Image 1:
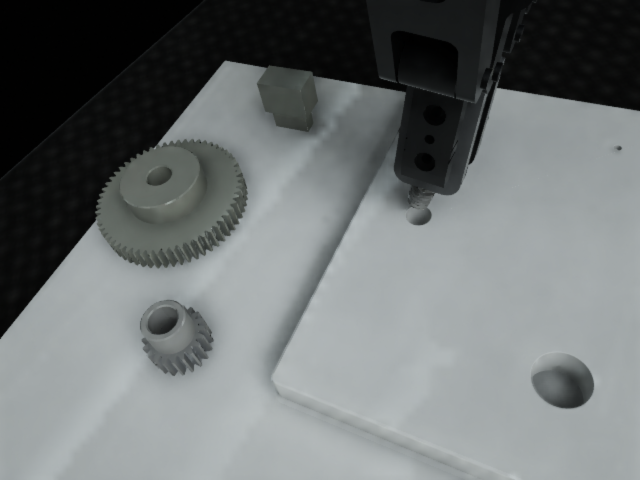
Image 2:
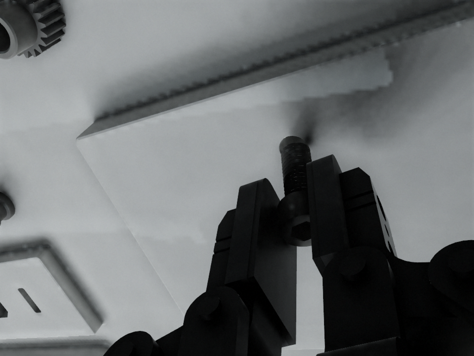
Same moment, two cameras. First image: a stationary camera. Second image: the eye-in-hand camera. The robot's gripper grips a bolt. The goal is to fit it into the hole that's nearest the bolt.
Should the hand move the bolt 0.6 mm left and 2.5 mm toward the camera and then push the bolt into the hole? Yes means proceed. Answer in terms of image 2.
No. That move goes the wrong way. Swing the bolt's rear end 23 degrees left and 3 degrees toward the camera, pivoting on its leading end. Shift the bolt 0.6 mm left and 2.5 mm away from the camera. Then push it straight in.
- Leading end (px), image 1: (416, 202)
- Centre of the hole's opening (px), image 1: (418, 215)
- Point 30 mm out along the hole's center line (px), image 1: (417, 156)
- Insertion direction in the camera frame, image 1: [0.15, 0.58, 0.80]
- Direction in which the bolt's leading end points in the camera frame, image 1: [-0.24, 0.64, 0.73]
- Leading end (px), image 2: (295, 152)
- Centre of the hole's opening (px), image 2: (294, 149)
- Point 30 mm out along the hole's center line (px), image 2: (261, 211)
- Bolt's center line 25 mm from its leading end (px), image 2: (303, 221)
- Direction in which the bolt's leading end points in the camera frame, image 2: [-0.01, -0.72, 0.69]
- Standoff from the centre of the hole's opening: 4.4 mm
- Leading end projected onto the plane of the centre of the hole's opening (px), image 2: (299, 144)
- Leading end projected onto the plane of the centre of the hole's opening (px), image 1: (417, 209)

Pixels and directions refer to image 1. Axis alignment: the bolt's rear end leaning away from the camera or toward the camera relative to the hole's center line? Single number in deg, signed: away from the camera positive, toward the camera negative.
7

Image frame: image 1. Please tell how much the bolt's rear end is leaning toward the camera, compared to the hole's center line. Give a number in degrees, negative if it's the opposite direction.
-7
